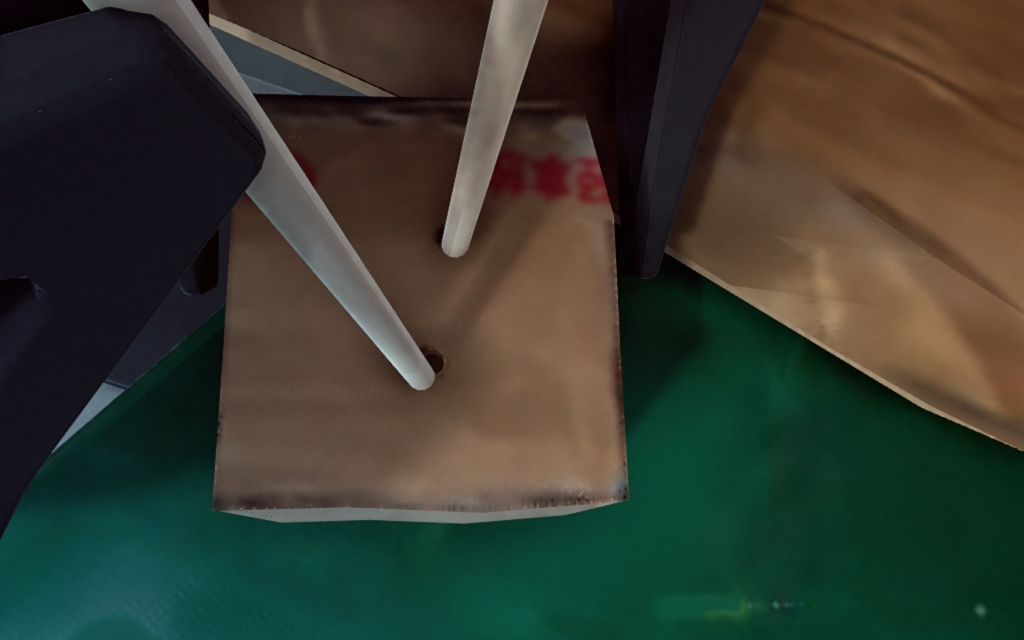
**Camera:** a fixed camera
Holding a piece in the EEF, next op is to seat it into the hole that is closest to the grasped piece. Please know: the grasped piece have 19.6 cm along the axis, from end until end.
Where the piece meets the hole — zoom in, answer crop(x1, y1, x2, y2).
crop(360, 330, 470, 440)
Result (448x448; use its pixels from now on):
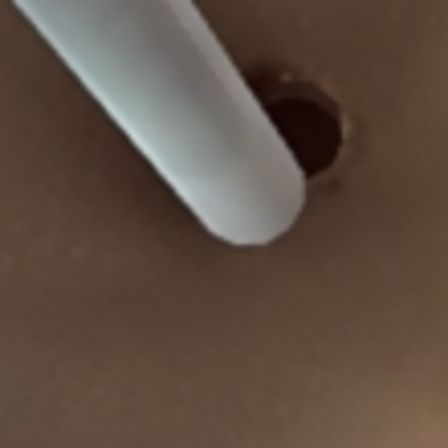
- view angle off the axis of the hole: 10°
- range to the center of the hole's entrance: 14.3 cm
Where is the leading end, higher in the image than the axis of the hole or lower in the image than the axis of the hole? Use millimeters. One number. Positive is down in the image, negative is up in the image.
3.0
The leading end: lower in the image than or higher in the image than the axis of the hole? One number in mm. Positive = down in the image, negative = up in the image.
3.0
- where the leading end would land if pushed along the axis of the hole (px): (253, 197)
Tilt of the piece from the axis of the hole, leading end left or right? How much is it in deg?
right, 7°
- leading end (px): (252, 194)
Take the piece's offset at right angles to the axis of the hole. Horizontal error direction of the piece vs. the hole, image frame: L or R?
L
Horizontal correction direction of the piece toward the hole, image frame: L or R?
R
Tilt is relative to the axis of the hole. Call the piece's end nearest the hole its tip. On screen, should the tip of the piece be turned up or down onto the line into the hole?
up
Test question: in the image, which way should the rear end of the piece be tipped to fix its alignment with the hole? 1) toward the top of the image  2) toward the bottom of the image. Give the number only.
2
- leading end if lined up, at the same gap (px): (291, 127)
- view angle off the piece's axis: 14°
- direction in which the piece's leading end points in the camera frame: [0.04, 0.27, 0.96]
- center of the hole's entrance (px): (292, 130)
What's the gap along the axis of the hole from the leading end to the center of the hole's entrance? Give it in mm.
Can't tell exactly when looking along the axis: roughly 0 to 14 mm. A look from the side would settle it.
